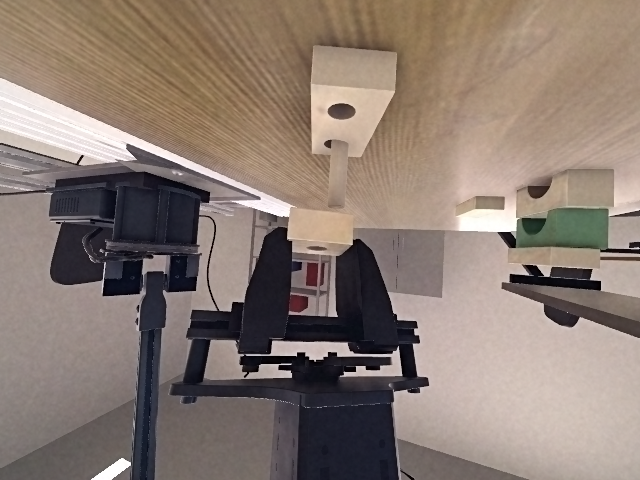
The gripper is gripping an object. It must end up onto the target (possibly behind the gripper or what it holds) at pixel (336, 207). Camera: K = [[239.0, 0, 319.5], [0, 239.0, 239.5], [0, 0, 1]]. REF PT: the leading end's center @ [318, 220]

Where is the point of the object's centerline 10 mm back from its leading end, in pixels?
[317, 238]
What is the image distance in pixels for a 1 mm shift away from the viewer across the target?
0.4
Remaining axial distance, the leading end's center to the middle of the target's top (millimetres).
7.6 mm
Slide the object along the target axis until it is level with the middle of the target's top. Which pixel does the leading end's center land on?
[319, 205]
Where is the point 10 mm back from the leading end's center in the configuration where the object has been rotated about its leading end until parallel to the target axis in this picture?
[317, 239]
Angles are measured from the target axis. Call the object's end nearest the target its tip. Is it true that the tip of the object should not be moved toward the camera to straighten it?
No
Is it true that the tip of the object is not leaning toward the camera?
Yes
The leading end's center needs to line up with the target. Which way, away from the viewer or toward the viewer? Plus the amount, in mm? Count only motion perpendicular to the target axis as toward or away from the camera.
Hard to tell from this view: probably between 4.0 mm toward and 8.0 mm away. A closer look or another angle would help.
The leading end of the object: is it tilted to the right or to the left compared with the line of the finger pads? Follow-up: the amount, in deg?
0 deg
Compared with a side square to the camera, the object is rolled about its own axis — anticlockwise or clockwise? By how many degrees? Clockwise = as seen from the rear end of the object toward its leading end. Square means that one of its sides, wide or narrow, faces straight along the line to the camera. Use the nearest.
6 deg clockwise
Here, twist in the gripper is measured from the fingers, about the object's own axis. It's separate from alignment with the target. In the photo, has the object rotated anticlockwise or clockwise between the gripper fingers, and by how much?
It has rotated 10° anticlockwise between the fingers.
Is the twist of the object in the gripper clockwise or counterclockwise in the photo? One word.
counterclockwise
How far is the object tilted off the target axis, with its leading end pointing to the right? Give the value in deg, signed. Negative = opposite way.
0
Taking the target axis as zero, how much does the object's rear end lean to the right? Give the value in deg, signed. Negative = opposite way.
0
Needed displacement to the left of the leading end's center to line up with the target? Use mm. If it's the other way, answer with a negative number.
-8.8
